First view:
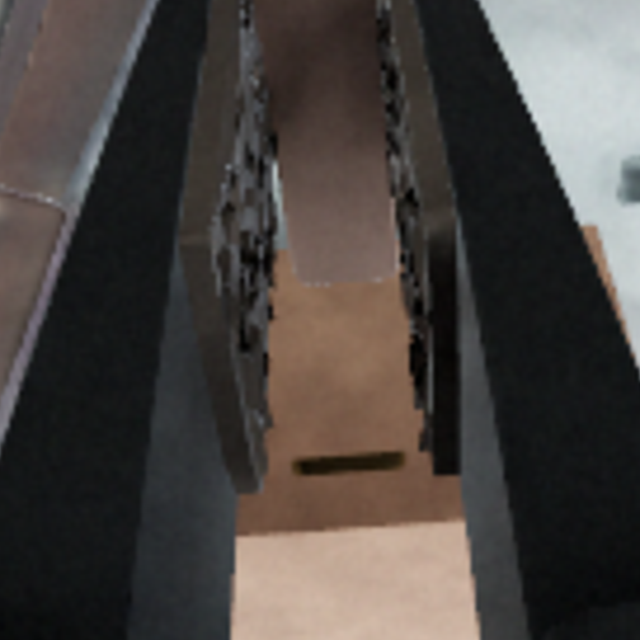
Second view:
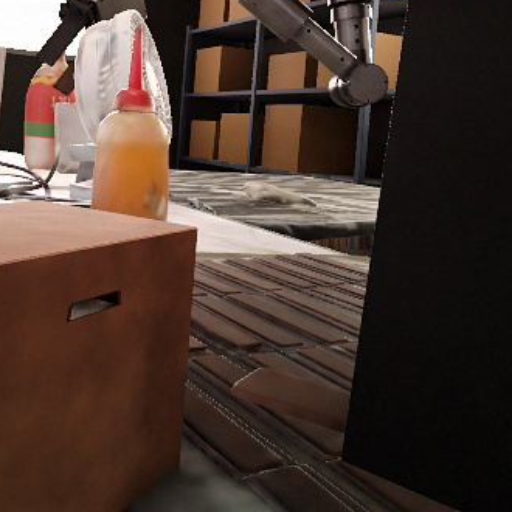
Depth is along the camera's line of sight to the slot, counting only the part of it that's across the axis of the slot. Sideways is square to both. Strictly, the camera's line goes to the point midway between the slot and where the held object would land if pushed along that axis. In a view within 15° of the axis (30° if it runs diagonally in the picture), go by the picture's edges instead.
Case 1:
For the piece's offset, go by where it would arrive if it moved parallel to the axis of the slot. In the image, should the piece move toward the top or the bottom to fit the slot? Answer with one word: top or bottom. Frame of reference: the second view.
top
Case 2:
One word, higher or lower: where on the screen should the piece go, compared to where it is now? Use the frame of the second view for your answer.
higher
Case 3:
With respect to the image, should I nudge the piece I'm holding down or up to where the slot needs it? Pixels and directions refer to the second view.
up
